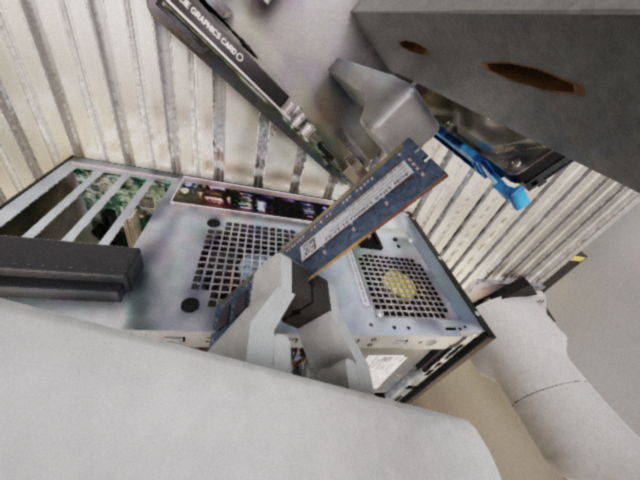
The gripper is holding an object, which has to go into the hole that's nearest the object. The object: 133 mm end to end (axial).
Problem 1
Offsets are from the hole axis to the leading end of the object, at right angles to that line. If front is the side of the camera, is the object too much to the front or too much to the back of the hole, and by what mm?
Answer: Too much to the back, 2.4 mm.
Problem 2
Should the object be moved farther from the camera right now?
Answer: No
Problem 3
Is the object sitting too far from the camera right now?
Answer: Yes
